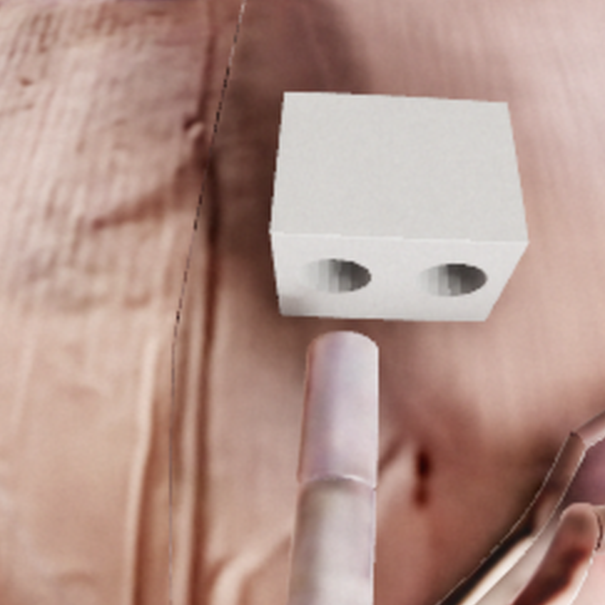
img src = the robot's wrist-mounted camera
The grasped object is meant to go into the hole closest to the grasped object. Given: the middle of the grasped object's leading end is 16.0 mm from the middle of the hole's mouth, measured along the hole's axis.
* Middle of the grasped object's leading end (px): (343, 349)
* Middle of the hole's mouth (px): (334, 276)
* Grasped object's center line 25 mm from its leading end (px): (338, 436)
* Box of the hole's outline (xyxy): [296, 258, 371, 293]
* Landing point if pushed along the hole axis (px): (345, 294)
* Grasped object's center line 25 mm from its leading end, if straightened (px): (339, 442)
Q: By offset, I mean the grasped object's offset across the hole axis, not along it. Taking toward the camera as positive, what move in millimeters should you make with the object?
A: 10.1 mm
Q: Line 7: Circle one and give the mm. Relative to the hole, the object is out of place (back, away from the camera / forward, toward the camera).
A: Back, away from the camera, 10.1 mm
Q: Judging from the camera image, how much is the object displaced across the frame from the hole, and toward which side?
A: 3.0 mm toward the right
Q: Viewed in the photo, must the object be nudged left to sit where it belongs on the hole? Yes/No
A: Yes
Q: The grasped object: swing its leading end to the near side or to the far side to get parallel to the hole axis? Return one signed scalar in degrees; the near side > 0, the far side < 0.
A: 11.3
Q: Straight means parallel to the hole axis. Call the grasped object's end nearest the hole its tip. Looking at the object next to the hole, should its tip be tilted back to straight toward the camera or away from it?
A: Its tip should be tilted back toward the camera.
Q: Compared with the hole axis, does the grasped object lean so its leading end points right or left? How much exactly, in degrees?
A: 0.9 degrees right
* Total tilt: 11.3 degrees
